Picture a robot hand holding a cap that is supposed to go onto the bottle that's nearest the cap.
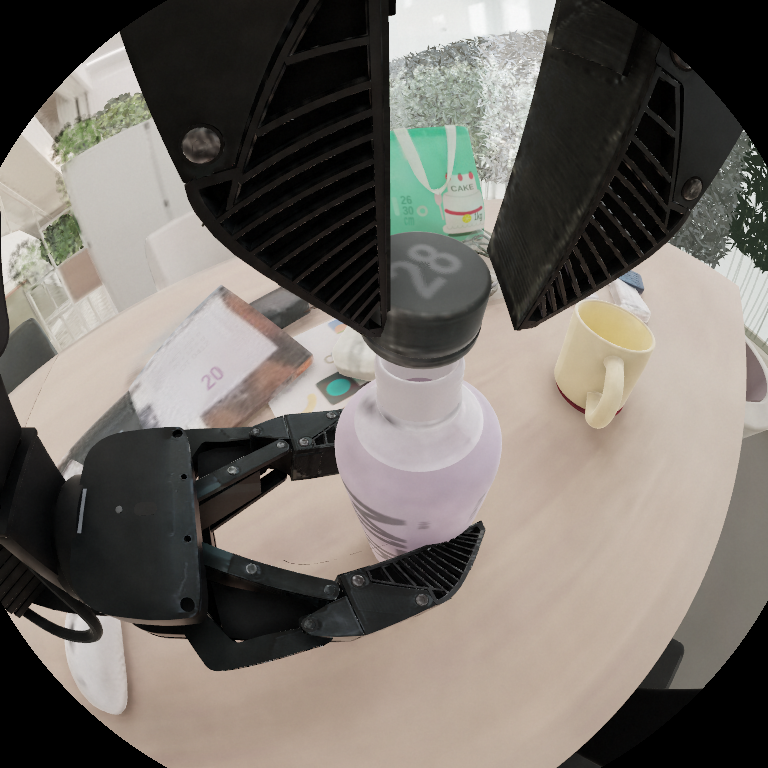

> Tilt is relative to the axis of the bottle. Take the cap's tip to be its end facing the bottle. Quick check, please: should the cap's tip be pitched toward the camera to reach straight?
Yes
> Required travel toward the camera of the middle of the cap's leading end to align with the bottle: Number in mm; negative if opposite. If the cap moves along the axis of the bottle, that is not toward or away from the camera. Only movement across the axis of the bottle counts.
0.6
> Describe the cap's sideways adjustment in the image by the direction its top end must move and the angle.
Left, 4°
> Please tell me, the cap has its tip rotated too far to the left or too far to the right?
Too far to the left.
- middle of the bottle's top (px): [419, 354]
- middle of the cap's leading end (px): [419, 318]
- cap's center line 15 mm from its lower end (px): [423, 273]
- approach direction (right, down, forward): [0.07, 0.71, 0.70]
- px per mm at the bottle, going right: 3.7
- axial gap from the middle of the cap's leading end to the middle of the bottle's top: 11.0 mm
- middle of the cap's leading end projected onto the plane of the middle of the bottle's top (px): [419, 352]
